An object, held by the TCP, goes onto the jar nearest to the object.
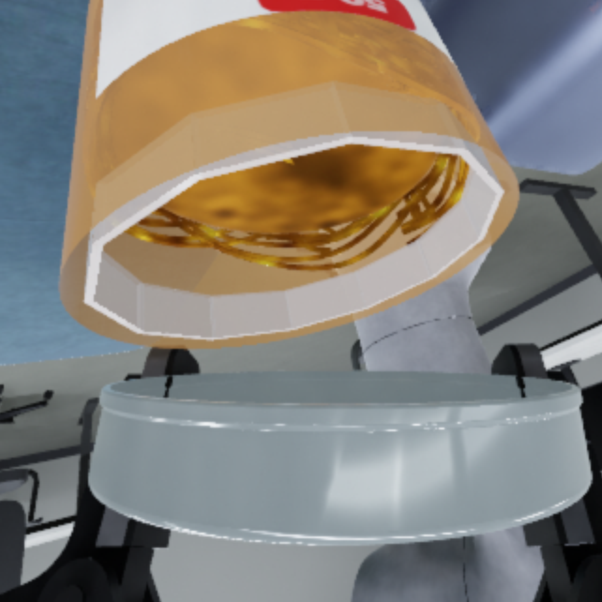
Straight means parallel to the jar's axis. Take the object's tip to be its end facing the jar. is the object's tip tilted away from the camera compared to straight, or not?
no

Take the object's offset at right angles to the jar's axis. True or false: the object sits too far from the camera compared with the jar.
True

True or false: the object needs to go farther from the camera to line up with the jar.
False

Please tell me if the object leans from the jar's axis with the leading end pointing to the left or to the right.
right

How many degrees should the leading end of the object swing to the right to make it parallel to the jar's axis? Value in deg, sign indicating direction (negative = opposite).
-15

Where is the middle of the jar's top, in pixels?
[311, 266]

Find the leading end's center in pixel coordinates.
[343, 380]

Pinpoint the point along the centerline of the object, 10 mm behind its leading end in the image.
[342, 439]

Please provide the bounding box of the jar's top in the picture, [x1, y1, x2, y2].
[84, 139, 500, 338]

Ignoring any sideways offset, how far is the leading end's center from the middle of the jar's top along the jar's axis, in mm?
18.7 mm

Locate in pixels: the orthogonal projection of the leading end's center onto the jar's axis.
[333, 367]

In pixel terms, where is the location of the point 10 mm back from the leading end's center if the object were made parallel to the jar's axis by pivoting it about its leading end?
[356, 437]

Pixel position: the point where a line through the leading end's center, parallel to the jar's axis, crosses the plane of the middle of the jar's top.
[323, 289]
